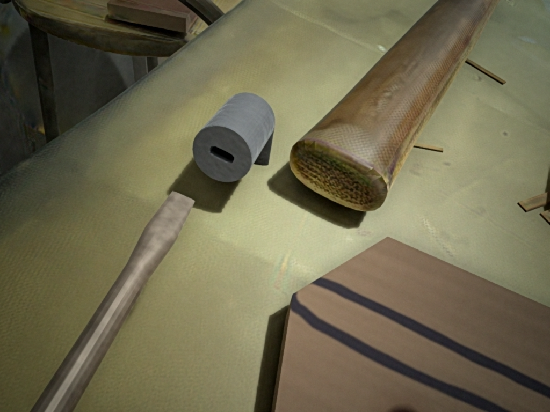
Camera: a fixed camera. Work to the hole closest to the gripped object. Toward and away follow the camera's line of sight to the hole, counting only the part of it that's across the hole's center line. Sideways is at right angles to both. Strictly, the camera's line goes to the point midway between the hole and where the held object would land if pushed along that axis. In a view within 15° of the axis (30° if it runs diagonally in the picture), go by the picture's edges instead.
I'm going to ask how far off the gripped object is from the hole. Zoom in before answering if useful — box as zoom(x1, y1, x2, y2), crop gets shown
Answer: zoom(60, 100, 260, 300)
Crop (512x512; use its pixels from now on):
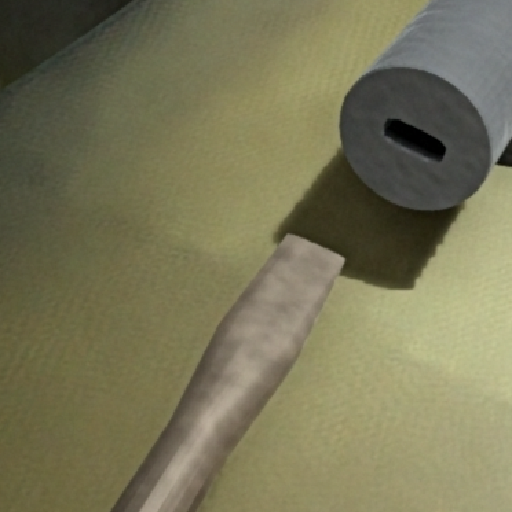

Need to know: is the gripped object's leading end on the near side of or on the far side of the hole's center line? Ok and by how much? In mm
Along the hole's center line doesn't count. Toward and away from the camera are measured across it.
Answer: Near side, 2.2 mm

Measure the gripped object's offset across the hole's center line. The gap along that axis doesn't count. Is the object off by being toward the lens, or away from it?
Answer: Toward the lens, 2.2 mm.

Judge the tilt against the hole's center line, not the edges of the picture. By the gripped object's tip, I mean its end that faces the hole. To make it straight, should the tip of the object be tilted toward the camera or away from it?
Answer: The tip should be tilted 3° toward the camera.

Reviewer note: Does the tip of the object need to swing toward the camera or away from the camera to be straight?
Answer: The tip needs to swing 3° toward the camera.

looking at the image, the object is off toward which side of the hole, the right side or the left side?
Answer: the left side

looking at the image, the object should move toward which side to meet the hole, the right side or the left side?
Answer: the right side

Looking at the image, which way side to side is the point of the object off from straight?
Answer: Left

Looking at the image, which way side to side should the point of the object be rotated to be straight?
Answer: Right
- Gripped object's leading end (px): (315, 249)
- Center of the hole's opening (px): (413, 141)
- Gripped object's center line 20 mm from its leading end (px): (248, 358)
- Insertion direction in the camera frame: [0.24, -0.53, 0.81]
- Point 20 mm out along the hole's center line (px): (357, 216)
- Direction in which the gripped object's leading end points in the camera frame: [0.17, -0.53, 0.83]
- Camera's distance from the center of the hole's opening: 16.9 cm
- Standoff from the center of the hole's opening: 32.0 mm
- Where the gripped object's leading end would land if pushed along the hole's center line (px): (413, 122)
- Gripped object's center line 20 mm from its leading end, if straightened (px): (232, 356)
